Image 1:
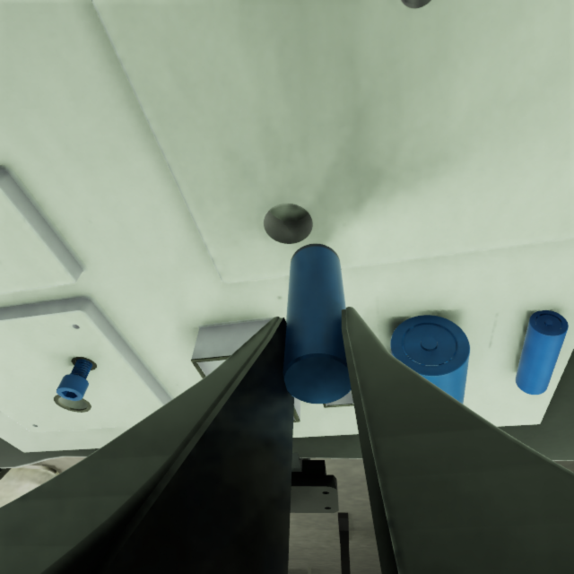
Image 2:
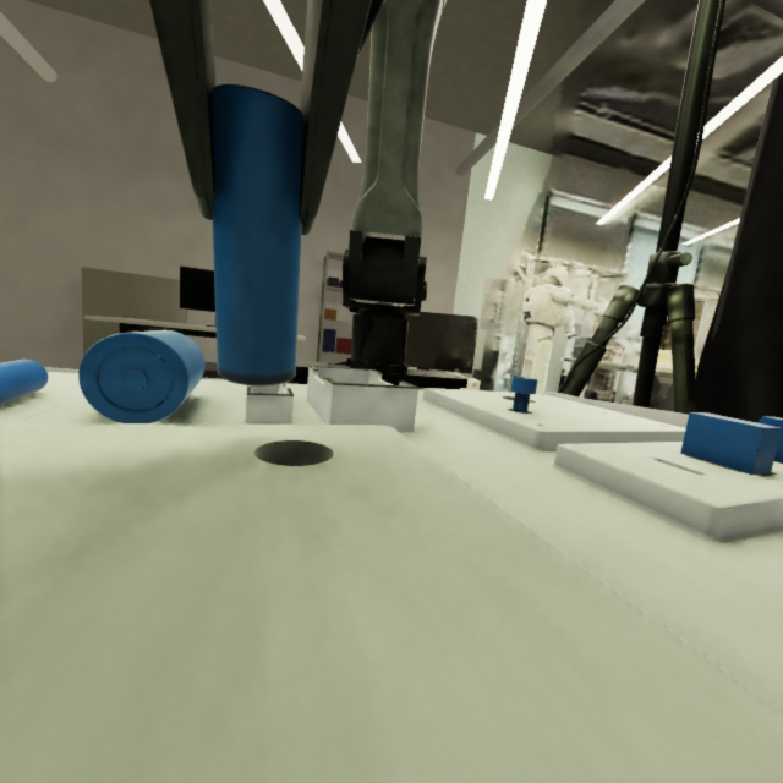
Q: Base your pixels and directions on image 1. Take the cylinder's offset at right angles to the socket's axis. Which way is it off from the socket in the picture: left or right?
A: Right
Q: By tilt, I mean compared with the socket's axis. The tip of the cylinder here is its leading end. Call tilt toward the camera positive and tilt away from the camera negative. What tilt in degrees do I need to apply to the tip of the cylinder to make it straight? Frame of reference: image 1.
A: +10°
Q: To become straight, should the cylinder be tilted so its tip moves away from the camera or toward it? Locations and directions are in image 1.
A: It should be tilted so its tip moves toward the camera.
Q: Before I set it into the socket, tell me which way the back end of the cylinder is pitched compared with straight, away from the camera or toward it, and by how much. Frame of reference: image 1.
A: Toward the camera by 10°
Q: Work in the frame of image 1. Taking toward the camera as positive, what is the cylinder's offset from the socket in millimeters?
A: -3.8 mm
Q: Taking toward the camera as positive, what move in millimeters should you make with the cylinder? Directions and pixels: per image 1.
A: 3.8 mm
